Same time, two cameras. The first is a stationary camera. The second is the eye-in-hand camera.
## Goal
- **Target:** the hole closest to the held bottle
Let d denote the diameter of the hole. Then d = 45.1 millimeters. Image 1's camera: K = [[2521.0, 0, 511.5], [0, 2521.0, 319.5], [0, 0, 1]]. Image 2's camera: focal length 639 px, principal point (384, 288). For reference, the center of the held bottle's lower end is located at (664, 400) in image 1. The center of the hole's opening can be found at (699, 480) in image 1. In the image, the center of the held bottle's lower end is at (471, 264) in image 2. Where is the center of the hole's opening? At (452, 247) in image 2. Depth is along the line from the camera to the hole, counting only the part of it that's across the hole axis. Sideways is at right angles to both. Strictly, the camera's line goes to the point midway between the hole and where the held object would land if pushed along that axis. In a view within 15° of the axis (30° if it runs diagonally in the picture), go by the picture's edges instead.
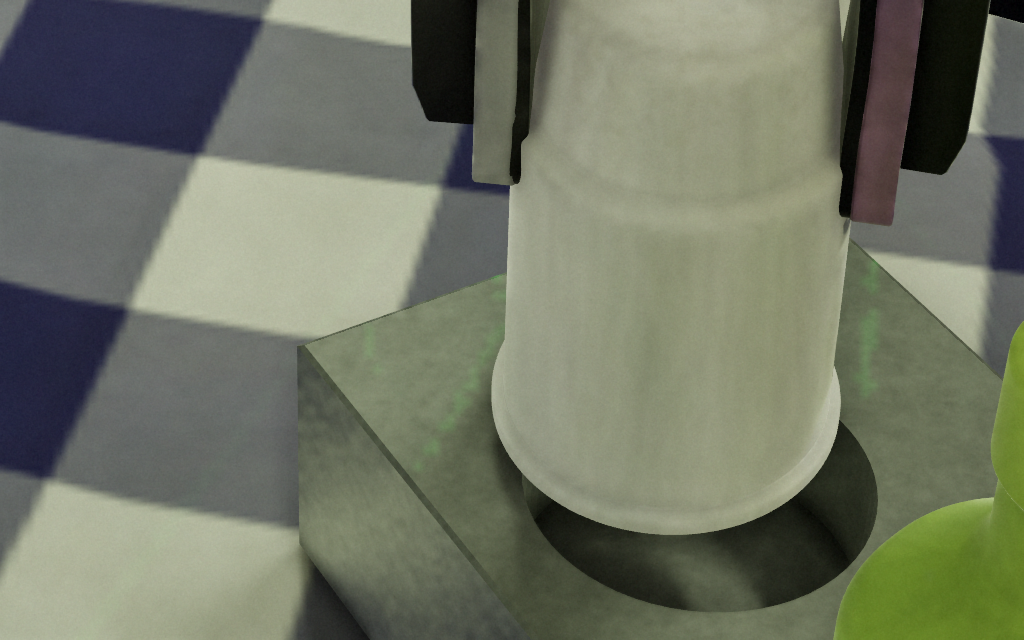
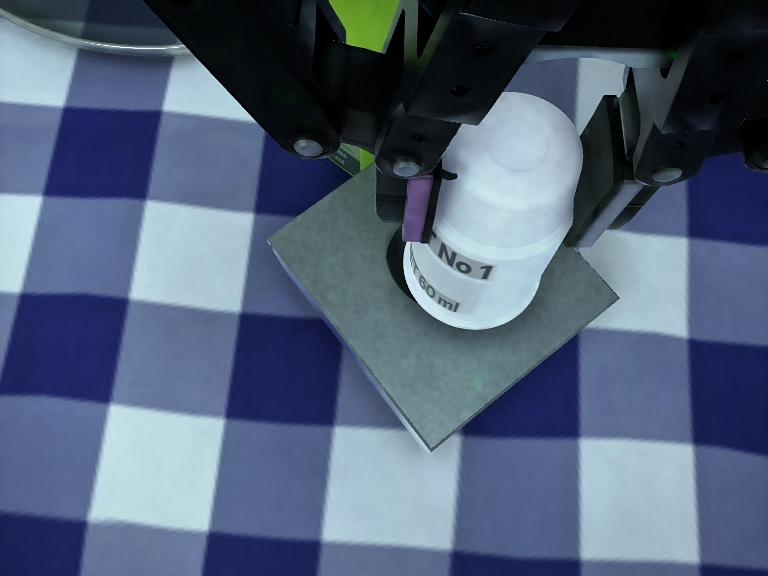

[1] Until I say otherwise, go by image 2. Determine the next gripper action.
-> Tilt the held bottle's rear end 6° towards the camera, pivoting on its bottom. Shift the held bottle 7.8 mm left and 5.2 mm away from the camera. Then slide it straight in.
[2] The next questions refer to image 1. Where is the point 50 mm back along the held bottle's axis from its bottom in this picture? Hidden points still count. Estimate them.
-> (687, 107)
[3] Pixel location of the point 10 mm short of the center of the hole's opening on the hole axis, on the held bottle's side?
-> (707, 422)
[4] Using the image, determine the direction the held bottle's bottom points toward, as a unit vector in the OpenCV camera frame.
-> [-0.01, 0.68, 0.73]
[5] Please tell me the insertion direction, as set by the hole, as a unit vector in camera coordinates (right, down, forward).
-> [-0.05, 0.76, 0.65]
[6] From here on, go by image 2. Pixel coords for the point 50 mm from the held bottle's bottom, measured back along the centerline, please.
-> (500, 187)
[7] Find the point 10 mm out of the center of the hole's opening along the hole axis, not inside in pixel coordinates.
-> (455, 238)
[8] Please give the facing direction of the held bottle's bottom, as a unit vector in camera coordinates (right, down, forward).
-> [-0.02, 0.35, 0.94]
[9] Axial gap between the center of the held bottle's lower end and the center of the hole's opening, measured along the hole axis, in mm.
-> 6.0 mm
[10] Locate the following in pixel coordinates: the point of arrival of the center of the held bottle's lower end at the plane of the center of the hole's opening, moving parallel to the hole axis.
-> (469, 269)
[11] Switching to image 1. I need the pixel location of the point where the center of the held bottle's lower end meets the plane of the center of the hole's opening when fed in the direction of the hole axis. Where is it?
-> (660, 434)
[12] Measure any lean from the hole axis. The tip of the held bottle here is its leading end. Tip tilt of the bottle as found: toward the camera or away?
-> As found, the tip is tilted 6° away from the camera.
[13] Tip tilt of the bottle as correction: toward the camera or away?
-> As correction, the tip should be tilted 6° toward the camera.
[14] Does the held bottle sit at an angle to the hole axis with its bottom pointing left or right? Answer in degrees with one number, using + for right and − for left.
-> +1
